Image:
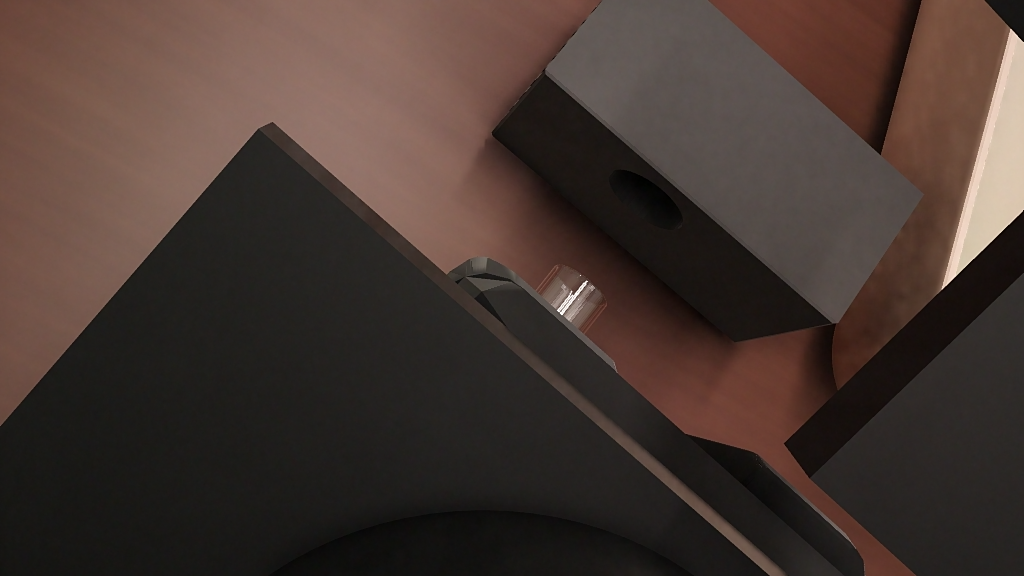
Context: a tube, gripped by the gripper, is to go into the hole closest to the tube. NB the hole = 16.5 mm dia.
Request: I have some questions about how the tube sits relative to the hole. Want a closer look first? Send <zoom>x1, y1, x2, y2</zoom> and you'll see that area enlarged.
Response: <zoom>500, 110, 730, 340</zoom>
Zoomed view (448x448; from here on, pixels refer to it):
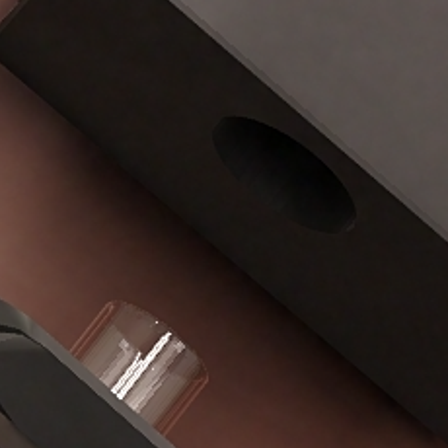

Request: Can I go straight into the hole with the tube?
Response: Yes. It's lined up and straight, so push it straight in.

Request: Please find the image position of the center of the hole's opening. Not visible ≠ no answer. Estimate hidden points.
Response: x=283, y=175

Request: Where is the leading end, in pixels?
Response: x=157, y=342

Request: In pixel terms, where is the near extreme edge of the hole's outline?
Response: x=305, y=146

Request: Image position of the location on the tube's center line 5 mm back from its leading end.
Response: x=125, y=382

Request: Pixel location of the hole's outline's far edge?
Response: x=262, y=202

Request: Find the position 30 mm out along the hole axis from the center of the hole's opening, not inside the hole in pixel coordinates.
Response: x=99, y=416

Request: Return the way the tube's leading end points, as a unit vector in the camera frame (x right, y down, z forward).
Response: [0.61, -0.75, 0.26]

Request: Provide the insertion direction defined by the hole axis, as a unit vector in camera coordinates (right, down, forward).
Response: [0.59, -0.76, 0.27]

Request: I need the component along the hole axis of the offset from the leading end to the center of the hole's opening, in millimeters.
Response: 21 mm

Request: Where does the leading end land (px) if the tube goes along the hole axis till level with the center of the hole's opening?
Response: x=284, y=175

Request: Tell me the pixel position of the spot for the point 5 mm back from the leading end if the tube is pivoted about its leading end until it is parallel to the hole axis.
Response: x=126, y=383

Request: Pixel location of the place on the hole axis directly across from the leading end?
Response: x=156, y=342

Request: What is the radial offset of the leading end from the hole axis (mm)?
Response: 0 mm
